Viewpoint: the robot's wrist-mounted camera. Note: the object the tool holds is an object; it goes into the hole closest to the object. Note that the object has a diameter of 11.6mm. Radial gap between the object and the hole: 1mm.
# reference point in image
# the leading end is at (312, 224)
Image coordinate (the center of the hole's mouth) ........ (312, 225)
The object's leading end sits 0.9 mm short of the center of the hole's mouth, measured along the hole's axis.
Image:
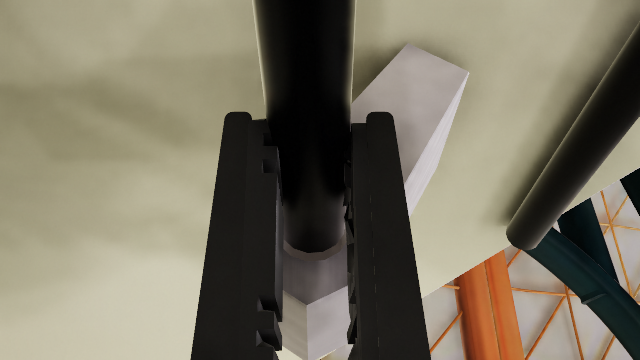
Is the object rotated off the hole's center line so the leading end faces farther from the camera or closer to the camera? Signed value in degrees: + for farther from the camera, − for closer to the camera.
-6
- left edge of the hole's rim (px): (273, 225)
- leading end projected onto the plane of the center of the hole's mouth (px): (312, 226)
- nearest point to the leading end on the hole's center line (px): (312, 223)

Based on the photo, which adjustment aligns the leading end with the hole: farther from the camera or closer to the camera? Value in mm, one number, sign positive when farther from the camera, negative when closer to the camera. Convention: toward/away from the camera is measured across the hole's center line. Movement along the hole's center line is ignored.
0.1

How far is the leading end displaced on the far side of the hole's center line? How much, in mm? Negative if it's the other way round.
-0.1
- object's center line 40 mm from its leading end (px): (306, 45)
